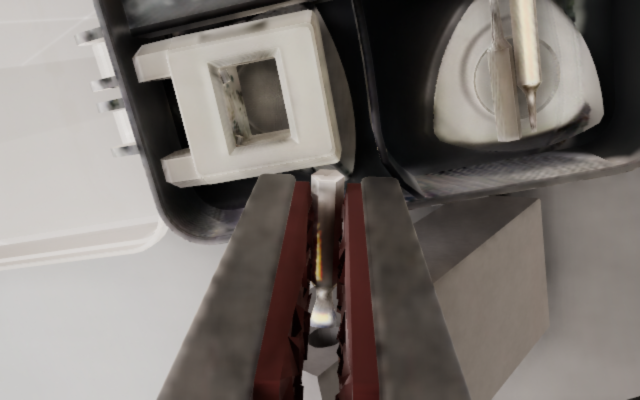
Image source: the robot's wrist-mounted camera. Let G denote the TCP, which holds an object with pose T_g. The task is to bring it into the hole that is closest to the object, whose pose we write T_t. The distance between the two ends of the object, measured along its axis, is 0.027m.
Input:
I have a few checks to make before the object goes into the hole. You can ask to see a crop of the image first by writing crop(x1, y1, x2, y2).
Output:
crop(180, 110, 430, 360)
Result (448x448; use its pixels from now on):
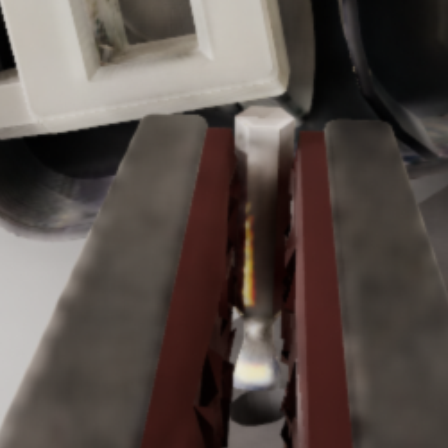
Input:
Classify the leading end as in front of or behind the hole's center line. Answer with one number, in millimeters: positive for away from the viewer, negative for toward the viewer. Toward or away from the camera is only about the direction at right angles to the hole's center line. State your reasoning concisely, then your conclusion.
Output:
Leading end at (257, 387), hole at (261, 405)
Gap along the axis ≈ 1.8 mm
Pushed straight in, it lands at (261, 405)
Its miss has a component of 0.8 px away from the viewer
Scale that way ≈ 5.8 px/mm
Offset = 0.8 / 5.8 = 0.1 mm
So: 0.1
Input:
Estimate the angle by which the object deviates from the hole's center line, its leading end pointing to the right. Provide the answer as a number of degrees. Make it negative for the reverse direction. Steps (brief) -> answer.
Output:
Leading end at (257, 387)
20 mm back along its center line: (263, 198)
If it were straight, that would be at (213, 181)
The difference has a component of 44.0 px to the right
At about 12.09 px/mm, that's 44.0 / 12.09 = 3.6 mm
Its back end leans asin(3.6 / 20) = 10° that way, so its leading end points to the left
So: -10
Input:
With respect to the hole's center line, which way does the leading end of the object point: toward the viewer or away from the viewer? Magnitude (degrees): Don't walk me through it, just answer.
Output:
away, 14°
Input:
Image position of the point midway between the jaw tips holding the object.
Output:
(263, 216)
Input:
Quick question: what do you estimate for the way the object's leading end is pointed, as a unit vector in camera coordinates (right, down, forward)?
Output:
[-0.02, 0.88, 0.47]
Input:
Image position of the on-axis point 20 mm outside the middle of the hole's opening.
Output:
(217, 202)
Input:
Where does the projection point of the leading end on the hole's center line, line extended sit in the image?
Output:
(257, 388)
